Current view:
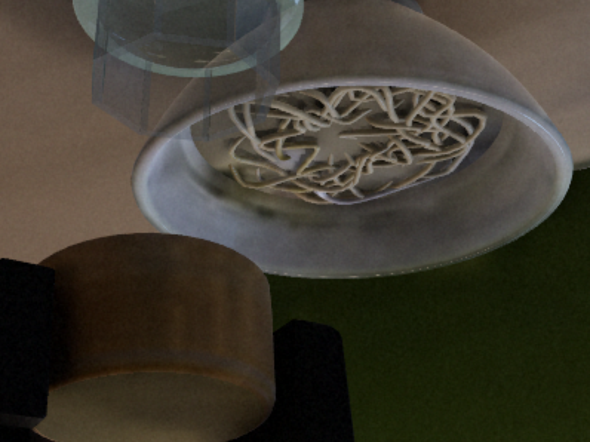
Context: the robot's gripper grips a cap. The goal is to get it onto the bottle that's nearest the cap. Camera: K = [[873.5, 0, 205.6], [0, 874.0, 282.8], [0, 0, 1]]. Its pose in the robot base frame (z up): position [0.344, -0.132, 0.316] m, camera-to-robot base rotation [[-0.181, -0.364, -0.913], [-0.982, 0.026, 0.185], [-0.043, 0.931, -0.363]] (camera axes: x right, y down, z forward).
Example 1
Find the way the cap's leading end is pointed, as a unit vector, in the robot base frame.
[-0.11, 0.11, -0.99]

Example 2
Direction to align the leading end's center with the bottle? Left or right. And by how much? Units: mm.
right, 2.9 mm

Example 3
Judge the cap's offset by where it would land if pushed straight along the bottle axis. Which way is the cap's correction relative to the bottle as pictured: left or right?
Right

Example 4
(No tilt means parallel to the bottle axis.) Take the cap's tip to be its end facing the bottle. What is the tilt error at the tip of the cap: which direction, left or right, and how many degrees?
Left, 4.6°

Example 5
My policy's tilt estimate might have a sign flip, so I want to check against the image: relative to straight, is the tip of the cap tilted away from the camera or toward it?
The tip is tilted away from the camera.

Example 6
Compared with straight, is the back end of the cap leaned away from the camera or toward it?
Toward the camera

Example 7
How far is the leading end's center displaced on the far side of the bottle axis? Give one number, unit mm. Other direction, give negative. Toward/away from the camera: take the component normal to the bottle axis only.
+5.1

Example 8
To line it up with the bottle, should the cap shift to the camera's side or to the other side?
the camera's side

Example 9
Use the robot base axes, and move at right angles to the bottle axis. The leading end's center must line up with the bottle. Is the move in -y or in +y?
-y

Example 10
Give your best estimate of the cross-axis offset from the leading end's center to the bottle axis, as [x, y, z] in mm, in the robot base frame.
[4.2, -4.1, 0.0]

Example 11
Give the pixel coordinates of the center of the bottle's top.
(182, 92)

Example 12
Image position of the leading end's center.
(146, 296)

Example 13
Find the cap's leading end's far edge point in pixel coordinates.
(145, 348)

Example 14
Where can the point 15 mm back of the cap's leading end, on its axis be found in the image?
(147, 407)

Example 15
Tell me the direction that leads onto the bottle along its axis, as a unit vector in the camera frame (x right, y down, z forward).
[0.04, -0.93, 0.36]

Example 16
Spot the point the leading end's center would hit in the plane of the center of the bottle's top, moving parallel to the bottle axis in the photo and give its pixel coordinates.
(159, 111)
